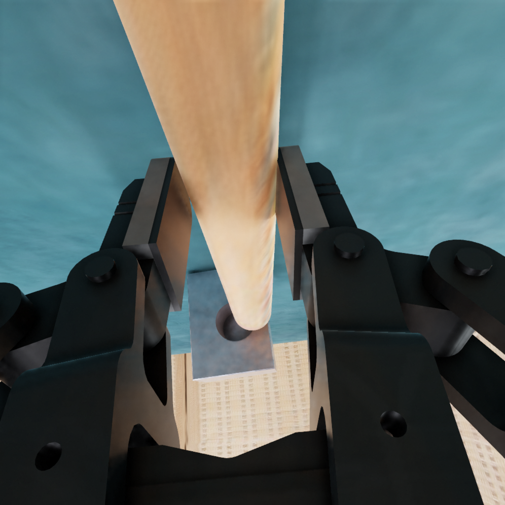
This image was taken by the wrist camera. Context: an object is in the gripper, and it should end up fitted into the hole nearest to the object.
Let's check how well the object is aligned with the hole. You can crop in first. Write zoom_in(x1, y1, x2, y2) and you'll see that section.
zoom_in(200, 250, 320, 370)
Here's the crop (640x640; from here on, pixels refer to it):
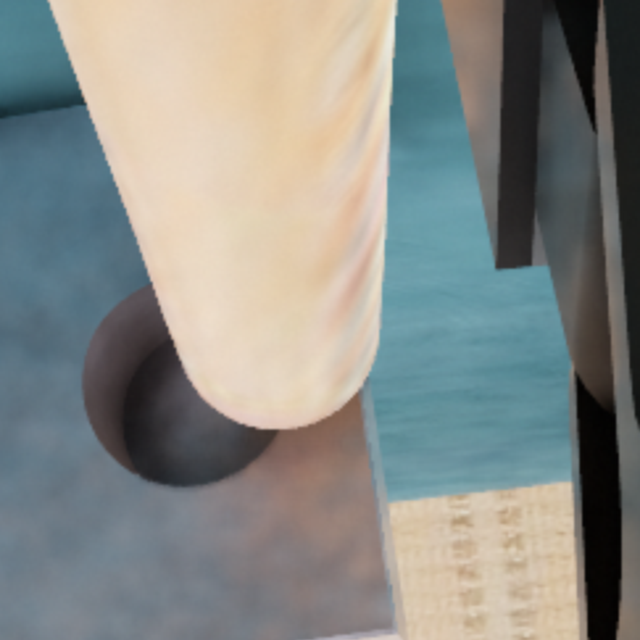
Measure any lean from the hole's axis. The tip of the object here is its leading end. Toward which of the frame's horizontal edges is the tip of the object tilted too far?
Toward the bottom edge
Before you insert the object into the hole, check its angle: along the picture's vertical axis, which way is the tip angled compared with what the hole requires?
Down
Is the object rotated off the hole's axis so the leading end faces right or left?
left
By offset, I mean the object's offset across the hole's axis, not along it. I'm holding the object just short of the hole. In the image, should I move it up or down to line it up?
down
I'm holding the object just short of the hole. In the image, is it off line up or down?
up
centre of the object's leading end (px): (278, 330)
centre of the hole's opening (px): (188, 376)
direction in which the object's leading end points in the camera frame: [0.04, 0.41, 0.91]
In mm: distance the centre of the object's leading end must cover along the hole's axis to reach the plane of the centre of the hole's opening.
Can't tell exactly when looking along the axis: roughly 0 to 7 mm. A side view would settle it.
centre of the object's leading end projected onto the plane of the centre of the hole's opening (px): (280, 334)
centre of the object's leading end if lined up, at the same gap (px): (185, 373)
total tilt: 4 degrees
